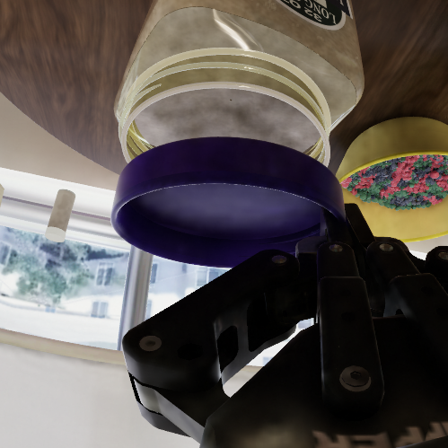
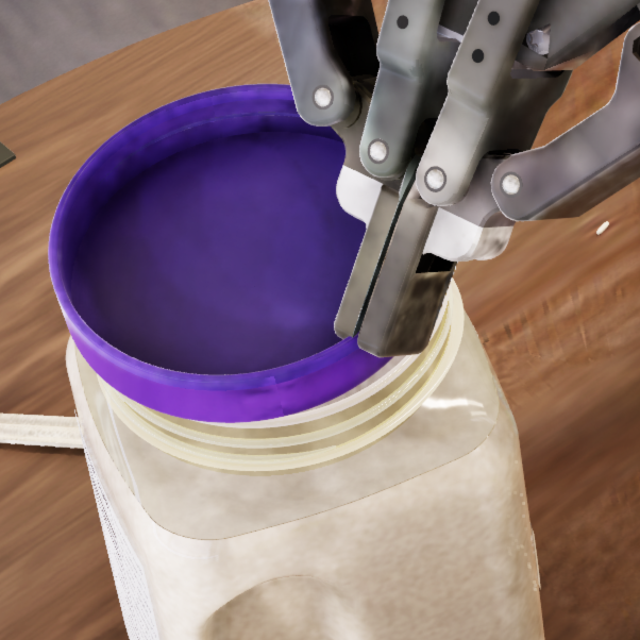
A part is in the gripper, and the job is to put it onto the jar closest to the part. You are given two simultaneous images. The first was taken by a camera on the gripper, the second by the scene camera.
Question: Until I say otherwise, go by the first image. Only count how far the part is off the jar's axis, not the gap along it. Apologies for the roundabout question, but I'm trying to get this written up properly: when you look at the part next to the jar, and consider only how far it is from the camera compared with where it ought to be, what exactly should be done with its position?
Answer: Move it closer to the camera

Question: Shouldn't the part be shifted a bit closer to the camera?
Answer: Yes

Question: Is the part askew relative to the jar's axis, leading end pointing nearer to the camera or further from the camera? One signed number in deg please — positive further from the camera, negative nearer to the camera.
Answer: -4

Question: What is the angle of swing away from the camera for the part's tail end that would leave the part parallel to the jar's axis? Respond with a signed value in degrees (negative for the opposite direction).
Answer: -4

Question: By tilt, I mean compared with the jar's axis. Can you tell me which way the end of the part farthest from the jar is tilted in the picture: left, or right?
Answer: Right

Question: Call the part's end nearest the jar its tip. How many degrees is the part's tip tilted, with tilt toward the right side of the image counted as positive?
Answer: -2°
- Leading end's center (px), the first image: (230,198)
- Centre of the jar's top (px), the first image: (224,159)
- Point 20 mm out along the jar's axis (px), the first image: (219,201)
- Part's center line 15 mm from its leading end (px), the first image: (229,231)
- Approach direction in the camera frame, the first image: [0.02, -0.89, 0.46]
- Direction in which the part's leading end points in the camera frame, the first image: [0.00, -0.92, 0.40]
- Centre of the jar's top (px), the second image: (269,289)
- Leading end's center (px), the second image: (251,273)
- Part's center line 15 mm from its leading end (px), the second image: (241,232)
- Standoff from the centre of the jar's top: 14 mm
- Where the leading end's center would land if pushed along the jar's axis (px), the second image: (258,314)
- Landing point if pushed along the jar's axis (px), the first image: (232,170)
